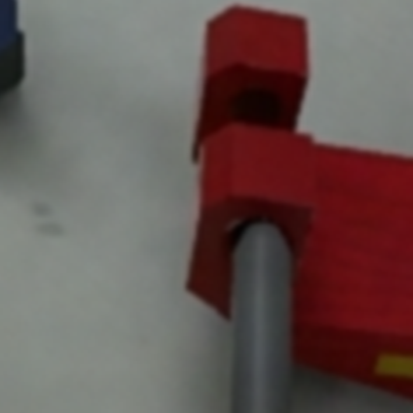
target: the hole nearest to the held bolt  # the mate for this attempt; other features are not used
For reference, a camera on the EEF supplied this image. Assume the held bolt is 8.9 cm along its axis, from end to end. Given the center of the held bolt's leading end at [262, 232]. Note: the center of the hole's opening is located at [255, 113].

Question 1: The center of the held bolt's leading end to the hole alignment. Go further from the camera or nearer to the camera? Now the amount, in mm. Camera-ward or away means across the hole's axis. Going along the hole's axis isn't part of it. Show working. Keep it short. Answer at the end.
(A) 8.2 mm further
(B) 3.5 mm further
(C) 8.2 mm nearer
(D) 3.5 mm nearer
Leading end at [262, 232], hole at [255, 113]
Gap along the axis ≈ 29.7 mm
Pushed straight in, it lands at [261, 95]
Its miss has a component of 17.9 px nearer to the camera
Scale that way ≈ 5.08 px/mm
Offset = 17.9 / 5.08 = 3.5 mm
Final answer: B
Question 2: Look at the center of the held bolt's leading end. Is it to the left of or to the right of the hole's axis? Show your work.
Leading end at [262, 232], hole at [255, 113]
Gap along the axis ≈ 29.7 mm
Pushed straight in, it lands at [261, 95]
Its miss has a component of 5.3 px to the right
Scale that way ≈ 6.27 px/mm
Offset = 5.3 / 6.27 = 0.8 mm
Final answer: Right
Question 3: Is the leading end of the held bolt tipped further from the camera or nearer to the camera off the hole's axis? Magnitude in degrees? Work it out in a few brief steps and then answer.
Leading end at [262, 232]
20 mm back along its center line: [261, 352]
If it were straight, that would be at [264, 344]
The difference has a component of 8.6 px further from the camera
At about 4.61 px/mm, that's 8.6 / 4.61 = 1.9 mm
Its rear end leans asin(1.9 / 20) = 5° that way, so its leading end points nearer to the camera
Final answer: Nearer, 5 degrees
